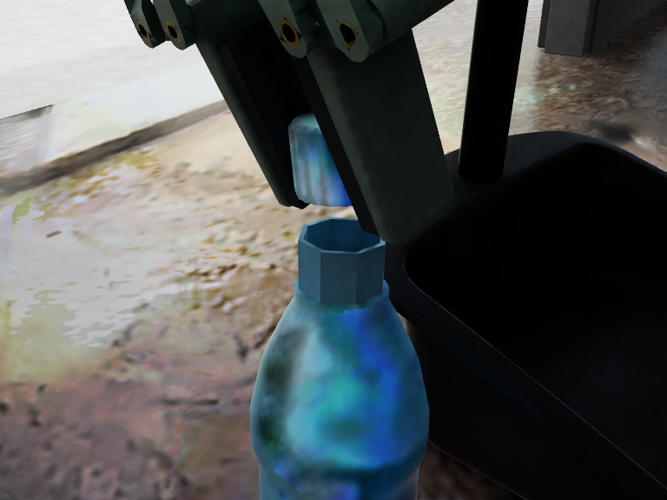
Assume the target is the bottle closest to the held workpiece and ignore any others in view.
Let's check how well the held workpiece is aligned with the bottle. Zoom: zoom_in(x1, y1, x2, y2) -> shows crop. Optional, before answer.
zoom_in(290, 130, 510, 350)
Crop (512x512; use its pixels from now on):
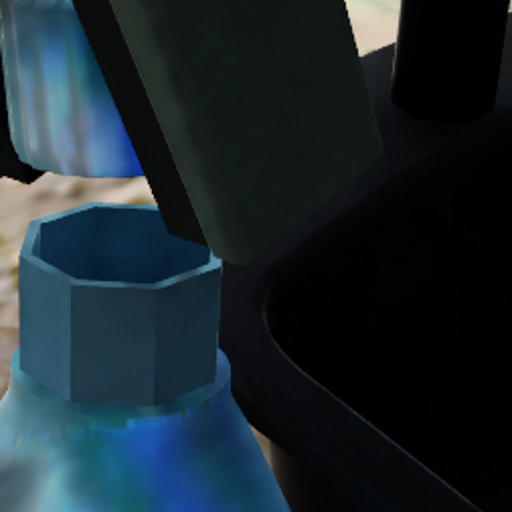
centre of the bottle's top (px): [123, 243]
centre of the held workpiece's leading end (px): [150, 135]
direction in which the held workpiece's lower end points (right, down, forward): [0.11, 0.93, 0.36]
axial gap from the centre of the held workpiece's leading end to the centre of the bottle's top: 18 mm
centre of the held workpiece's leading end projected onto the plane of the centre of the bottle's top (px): [146, 279]
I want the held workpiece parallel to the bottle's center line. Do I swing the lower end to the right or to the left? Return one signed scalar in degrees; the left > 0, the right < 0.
7.0
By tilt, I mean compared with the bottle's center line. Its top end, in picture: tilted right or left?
left
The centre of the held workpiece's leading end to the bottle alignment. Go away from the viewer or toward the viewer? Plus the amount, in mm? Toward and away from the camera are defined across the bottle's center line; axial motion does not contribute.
10 mm away
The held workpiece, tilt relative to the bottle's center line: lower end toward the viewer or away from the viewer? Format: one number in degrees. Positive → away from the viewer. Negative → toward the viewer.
-4.9
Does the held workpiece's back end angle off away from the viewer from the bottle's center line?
yes
